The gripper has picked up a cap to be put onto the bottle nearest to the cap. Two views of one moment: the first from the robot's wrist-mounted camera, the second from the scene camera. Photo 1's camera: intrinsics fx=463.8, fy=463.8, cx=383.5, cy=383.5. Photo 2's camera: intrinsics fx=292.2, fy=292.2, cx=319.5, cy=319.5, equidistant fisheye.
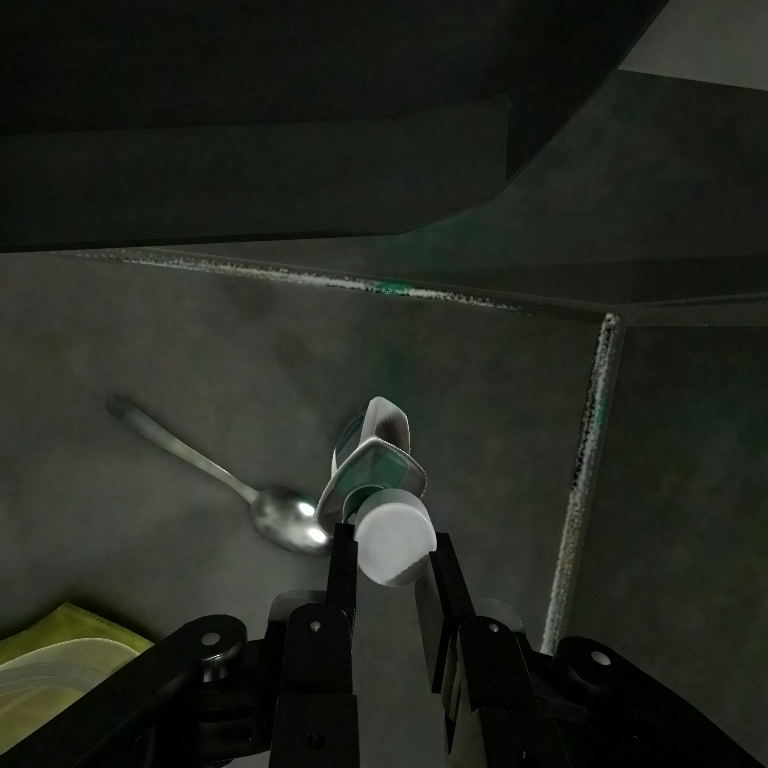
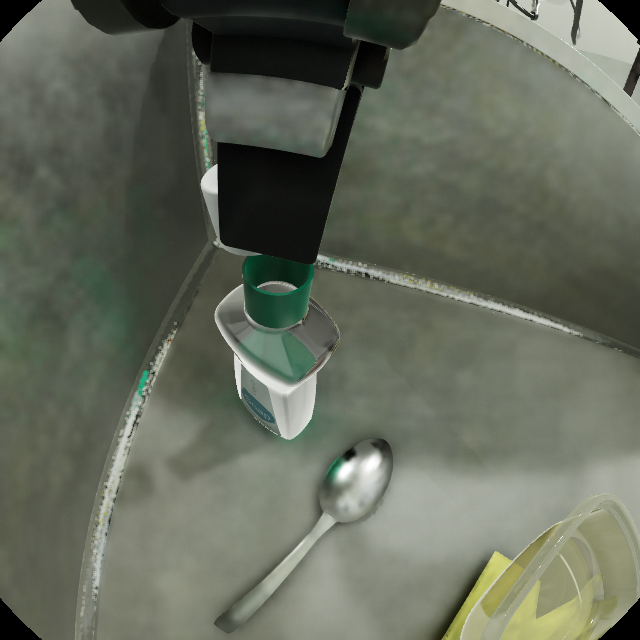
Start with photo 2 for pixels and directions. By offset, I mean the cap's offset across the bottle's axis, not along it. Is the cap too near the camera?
No
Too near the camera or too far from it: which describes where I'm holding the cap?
Too far from it.
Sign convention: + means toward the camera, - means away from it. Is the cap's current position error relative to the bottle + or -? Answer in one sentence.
The error is -.
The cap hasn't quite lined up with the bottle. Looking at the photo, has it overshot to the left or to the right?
It has overshot to the left.
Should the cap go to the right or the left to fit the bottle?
It should go to the right.
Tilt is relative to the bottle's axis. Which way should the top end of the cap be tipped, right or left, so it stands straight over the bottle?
It should be tipped right.
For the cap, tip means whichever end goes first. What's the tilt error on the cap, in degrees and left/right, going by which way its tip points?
10° right
